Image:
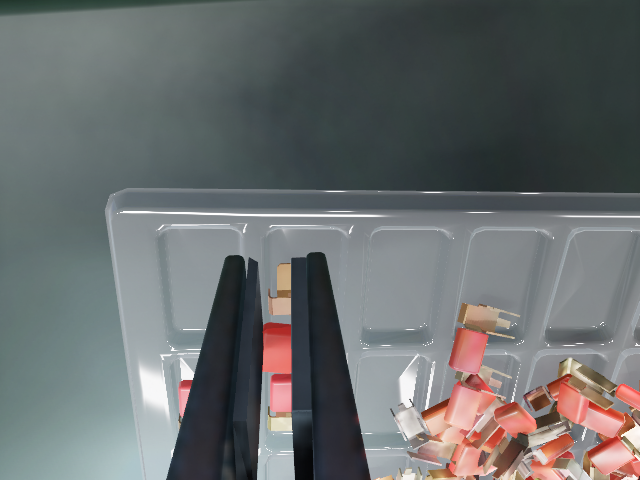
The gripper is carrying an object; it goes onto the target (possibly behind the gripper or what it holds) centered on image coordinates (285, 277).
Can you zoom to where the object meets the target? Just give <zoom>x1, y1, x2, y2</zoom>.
<zoom>190, 220, 350, 380</zoom>
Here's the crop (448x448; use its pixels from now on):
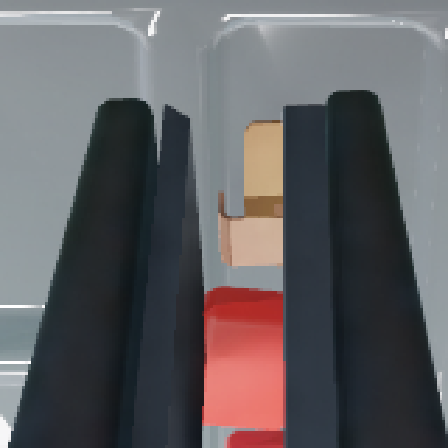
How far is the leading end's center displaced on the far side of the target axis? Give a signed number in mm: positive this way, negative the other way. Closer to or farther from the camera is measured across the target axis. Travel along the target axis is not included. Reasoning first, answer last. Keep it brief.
Leading end at (247, 337), target at (268, 160)
Gap along the axis ≈ 22.5 mm
Pushed straight on, it lands at (244, 175)
Its miss has a component of 14.2 px farther from the camera
Scale that way ≈ 9.26 px/mm
Offset = 14.2 / 9.26 = 1.5 mm
Answer: 1.5
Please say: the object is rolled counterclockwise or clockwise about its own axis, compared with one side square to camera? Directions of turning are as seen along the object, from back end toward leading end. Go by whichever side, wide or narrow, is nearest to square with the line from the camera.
Clockwise
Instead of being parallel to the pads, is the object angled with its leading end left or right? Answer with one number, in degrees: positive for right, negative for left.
0
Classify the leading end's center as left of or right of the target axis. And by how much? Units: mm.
Left, 2.2 mm
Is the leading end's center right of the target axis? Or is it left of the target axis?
Left
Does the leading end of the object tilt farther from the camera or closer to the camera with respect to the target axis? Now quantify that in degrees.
Closer, 1°
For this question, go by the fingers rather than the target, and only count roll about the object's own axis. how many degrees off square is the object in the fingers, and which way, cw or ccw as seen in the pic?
10° cw
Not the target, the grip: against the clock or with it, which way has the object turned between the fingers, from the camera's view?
with
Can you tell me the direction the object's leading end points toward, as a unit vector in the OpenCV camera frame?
[-0.04, -0.53, 0.85]
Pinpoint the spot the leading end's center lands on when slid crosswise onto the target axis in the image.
(274, 321)
